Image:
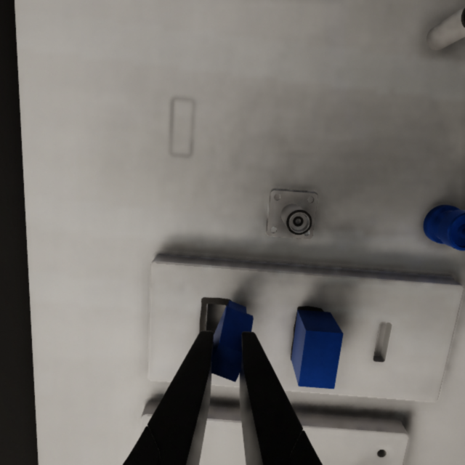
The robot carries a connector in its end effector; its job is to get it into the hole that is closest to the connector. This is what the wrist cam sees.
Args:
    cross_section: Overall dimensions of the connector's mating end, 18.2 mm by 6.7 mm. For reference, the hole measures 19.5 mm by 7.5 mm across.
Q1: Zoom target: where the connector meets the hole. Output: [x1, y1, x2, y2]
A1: [170, 260, 310, 400]
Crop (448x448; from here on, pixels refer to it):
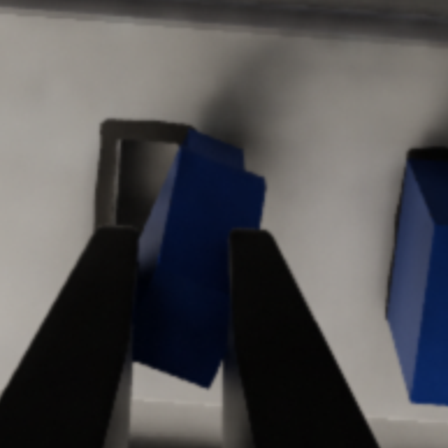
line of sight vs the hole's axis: 28 degrees
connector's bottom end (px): x=186, y=208
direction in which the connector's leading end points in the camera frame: [0.00, -0.17, 0.99]
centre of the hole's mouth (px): x=142, y=216
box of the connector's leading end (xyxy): [129, 128, 243, 285]
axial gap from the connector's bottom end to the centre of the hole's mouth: 3.2 mm
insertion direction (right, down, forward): [0.01, -0.22, 0.98]
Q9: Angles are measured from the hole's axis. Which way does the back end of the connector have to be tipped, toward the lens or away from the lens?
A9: Away from the lens
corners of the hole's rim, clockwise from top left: x=116, y=138, x=180, y=143, x=167, y=292, x=106, y=287
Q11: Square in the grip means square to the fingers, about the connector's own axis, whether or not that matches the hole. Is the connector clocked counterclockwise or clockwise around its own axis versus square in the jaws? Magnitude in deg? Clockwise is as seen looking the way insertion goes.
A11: clockwise, 20 degrees
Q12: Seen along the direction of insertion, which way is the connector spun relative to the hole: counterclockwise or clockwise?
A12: It's spun clockwise.
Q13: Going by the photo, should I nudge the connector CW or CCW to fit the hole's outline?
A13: Nudge it 18° CCW.
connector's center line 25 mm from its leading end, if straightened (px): x=180, y=335
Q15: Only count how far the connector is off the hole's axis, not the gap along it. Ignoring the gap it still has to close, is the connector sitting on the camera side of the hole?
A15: Yes
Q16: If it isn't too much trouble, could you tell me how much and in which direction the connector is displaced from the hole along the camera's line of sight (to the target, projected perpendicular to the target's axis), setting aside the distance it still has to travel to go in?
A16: 3.2 mm toward the camera
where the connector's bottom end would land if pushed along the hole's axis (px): x=186, y=195
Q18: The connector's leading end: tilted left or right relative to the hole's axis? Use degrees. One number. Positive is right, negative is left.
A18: 0
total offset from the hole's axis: 6.0 mm
